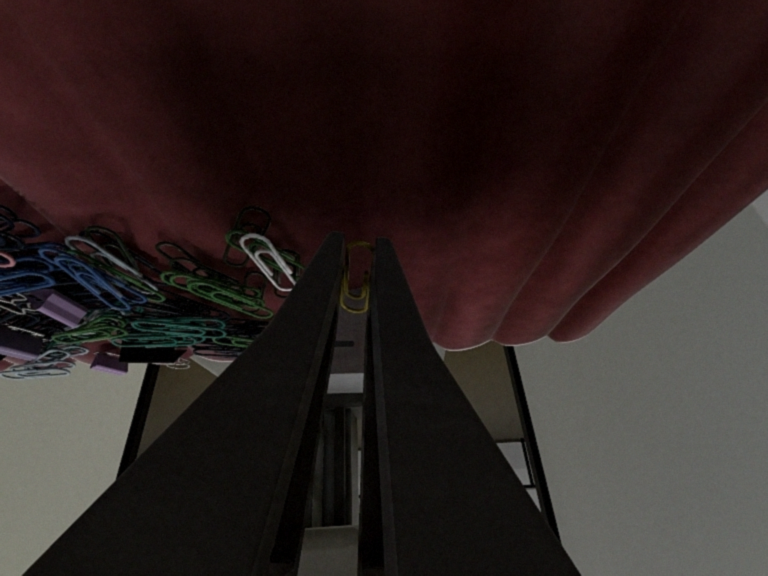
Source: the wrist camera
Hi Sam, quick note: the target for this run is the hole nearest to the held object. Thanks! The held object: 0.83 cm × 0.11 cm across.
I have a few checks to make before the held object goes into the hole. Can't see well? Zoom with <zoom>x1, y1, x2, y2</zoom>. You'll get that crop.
<zoom>270, 230, 420, 380</zoom>
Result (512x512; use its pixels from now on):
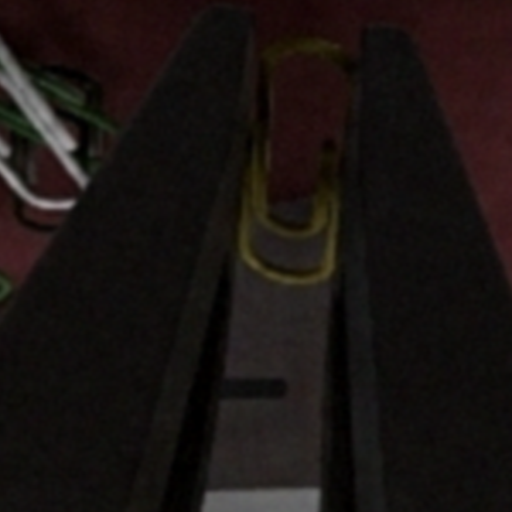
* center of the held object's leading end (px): [284, 278]
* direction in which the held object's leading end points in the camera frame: [-0.12, 0.57, 0.81]
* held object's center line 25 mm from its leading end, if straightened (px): [295, 105]
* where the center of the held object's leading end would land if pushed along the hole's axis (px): [276, 388]
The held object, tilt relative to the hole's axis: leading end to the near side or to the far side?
near side
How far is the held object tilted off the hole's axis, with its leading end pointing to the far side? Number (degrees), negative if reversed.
-4
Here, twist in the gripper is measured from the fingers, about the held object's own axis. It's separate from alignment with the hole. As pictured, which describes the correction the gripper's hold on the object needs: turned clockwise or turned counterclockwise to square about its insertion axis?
It needs to be turned counterclockwise.
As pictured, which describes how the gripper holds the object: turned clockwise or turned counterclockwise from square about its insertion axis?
It's held turned clockwise from square.
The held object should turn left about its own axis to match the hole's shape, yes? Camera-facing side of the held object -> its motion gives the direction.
no
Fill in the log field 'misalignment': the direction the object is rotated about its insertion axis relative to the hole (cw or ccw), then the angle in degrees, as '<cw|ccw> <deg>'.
cw 16
